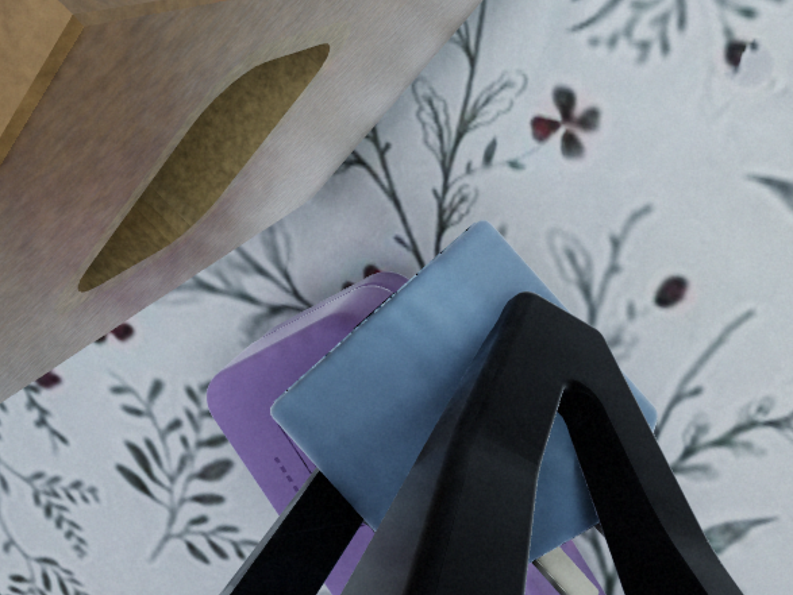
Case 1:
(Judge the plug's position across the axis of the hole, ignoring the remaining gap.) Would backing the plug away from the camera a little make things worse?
Yes
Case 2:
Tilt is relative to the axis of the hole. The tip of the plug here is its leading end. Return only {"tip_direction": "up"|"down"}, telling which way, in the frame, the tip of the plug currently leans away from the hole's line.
{"tip_direction": "up"}
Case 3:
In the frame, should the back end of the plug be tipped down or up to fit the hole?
up
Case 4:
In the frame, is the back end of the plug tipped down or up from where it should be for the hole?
down
